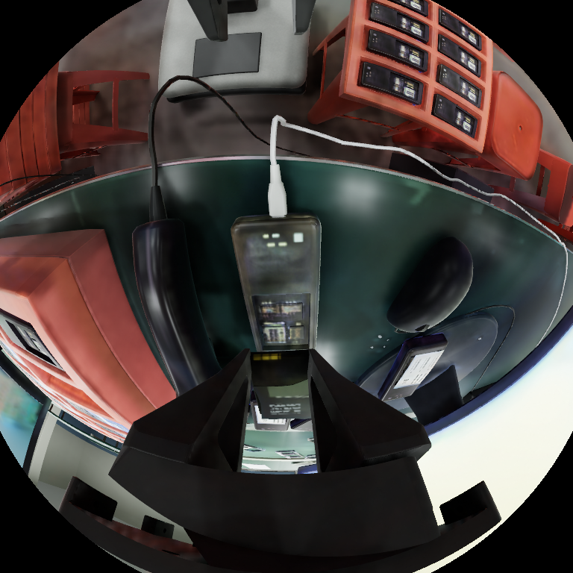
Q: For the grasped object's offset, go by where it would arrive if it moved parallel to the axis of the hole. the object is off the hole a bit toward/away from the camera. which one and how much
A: away, 9.7 mm
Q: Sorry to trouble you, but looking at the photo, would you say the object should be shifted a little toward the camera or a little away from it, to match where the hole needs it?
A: toward
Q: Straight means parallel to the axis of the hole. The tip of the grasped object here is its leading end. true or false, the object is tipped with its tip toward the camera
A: false
